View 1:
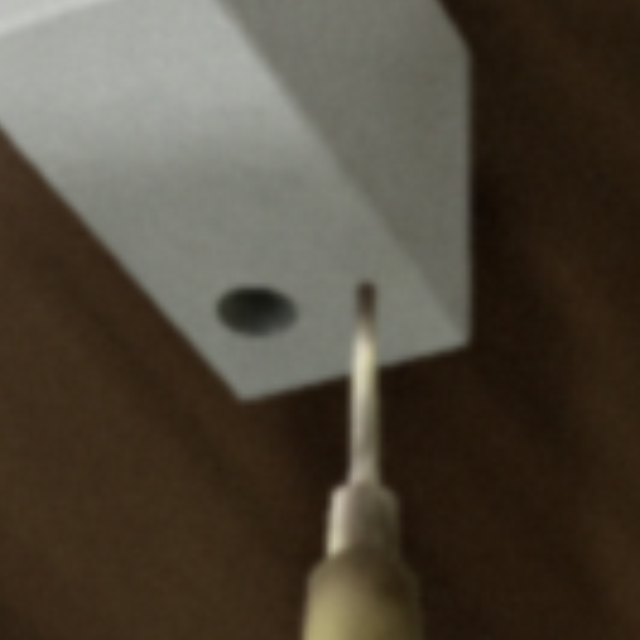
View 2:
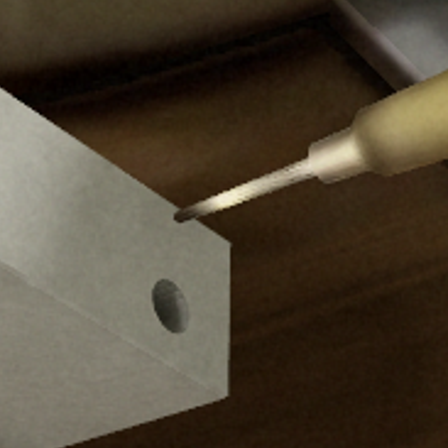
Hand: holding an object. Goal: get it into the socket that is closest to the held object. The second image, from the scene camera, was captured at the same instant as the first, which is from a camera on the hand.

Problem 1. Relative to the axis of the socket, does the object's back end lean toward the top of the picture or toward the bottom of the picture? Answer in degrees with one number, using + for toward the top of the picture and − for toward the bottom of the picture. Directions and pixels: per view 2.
-0.9
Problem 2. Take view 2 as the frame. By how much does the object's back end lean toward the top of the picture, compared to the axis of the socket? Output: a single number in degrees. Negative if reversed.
-0.9
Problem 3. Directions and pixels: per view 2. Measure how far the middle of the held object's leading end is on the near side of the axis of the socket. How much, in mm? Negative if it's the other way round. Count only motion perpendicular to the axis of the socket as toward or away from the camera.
-4.4
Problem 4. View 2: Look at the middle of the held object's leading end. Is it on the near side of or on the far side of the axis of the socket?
Far side
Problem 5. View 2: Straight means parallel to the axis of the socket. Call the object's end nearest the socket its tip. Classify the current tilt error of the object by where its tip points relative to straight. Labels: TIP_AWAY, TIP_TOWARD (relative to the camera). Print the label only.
TIP_TOWARD
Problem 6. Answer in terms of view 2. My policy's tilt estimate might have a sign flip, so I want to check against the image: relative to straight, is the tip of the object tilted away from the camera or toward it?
The tip is tilted toward the camera.
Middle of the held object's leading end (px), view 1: (366, 280)
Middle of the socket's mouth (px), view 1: (257, 312)
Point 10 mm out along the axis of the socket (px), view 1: (248, 435)
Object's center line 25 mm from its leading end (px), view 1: (364, 622)
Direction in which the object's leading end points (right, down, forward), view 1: [0.02, -0.81, 0.59]
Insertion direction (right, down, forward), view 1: [0.04, -0.79, 0.61]
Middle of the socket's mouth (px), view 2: (171, 306)
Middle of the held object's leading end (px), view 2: (173, 219)
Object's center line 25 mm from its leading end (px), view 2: (403, 132)
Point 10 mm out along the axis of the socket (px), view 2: (256, 276)
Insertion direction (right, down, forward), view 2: [-0.67, 0.29, 0.68]
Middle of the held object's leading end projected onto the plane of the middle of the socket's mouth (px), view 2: (165, 222)
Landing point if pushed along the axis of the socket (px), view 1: (366, 269)
